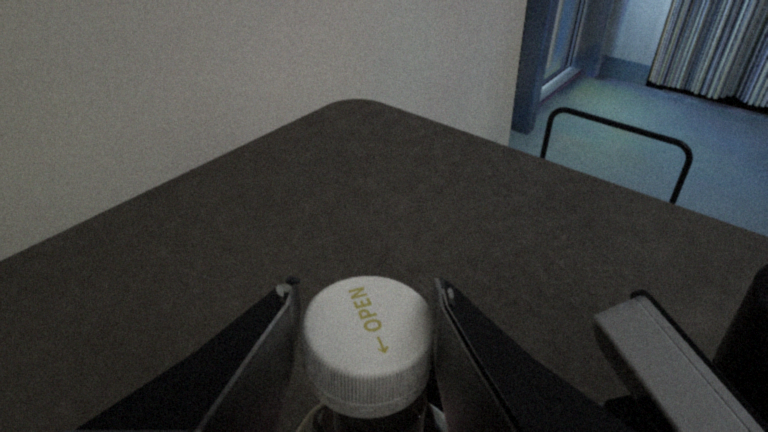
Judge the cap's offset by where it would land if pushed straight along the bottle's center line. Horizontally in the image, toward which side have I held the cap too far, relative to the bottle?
The left.
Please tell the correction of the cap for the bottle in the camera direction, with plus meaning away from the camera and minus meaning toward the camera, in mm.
+2.2 mm
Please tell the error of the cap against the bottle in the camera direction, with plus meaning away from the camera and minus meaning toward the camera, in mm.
-2.2 mm
